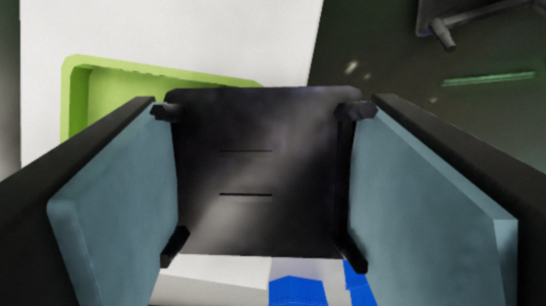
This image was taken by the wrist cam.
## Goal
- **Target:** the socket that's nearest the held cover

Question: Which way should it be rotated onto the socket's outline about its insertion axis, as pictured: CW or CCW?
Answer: CW

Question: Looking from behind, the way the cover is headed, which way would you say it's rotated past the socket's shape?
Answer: Counterclockwise.

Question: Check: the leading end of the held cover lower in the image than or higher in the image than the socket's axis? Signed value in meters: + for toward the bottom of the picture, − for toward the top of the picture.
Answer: 0.0012

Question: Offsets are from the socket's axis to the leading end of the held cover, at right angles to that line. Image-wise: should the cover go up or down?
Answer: Up

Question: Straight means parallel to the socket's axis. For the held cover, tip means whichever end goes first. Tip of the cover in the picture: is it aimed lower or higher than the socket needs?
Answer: lower

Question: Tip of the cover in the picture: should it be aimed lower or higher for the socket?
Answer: higher

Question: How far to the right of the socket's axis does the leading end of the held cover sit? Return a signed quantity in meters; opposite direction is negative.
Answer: 0.0273

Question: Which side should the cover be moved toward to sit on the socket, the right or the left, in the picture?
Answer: left
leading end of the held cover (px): [258, 173]
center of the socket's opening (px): [156, 157]
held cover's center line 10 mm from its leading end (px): [259, 181]
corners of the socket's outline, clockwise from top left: [70, 61], [258, 89], [233, 244], [66, 218]
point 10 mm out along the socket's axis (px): [145, 166]
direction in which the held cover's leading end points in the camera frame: [0.10, -0.14, 0.99]
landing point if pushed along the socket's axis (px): [256, 163]
